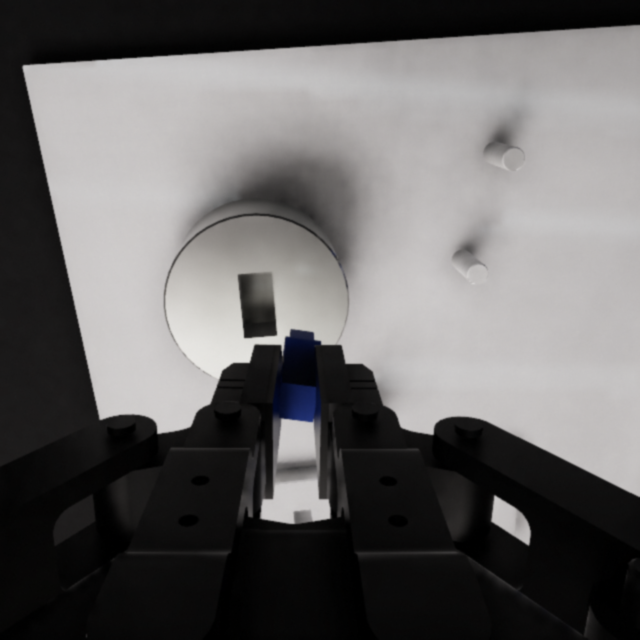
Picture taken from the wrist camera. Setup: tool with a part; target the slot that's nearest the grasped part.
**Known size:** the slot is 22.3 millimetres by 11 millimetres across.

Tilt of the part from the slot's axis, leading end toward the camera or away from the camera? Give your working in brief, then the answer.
If it were straight, the part would be seen about 25° from end-on
It's seen about 23° from end-on
Its tail end leans 25 - 23 = 2° toward the camera, so its leading end points away from the camera
Final answer: away
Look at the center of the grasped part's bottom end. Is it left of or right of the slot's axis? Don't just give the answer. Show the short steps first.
Leading end at (297, 360), slot at (257, 305)
Gap along the axis ≈ 34.8 mm
Pushed straight in, it lands at (290, 316)
Its miss has a component of 32.0 px right
Scale that way ≈ 3.05 px/mm
Offset = 32.0 / 3.05 = 10.5 mm
Final answer: right
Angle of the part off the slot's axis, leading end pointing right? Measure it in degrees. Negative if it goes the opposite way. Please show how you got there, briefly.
Leading end at (297, 360)
20 mm back along its center line: (297, 391)
If it were straight, that would be at (302, 393)
The difference has a component of 4.7 px left
At about 4.01 px/mm, that's 4.7 / 4.01 = 1.2 mm
Its tail end leans asin(1.2 / 20) = 3° that way, so its leading end points right
Final answer: +3
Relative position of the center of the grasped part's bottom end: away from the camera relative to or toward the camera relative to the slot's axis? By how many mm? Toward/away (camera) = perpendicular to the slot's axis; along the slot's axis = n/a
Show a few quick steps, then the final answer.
Leading end at (297, 360), slot at (257, 305)
Gap along the axis ≈ 34.8 mm
Pushed straight in, it lands at (290, 316)
Its miss has a component of 13.3 px away from the camera
Scale that way ≈ 2.85 px/mm
Offset = 13.3 / 2.85 = 4.7 mm
Final answer: away, 4.7 mm
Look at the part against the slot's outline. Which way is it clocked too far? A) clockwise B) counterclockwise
A
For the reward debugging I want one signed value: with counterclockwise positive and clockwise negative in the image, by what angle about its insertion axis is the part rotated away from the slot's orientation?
-12°
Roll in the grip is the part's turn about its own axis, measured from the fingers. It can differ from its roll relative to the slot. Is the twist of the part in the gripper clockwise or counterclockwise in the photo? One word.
clockwise
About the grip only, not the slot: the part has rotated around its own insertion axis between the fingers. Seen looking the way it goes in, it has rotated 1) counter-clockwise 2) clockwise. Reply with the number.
2
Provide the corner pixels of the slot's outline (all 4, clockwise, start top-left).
(237, 274), (271, 271), (277, 335), (244, 338)
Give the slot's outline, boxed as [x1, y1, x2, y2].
[237, 271, 277, 338]
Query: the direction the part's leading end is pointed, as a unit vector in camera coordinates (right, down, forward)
[-0.04, -0.33, 0.94]
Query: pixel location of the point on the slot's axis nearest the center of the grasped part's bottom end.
(258, 348)
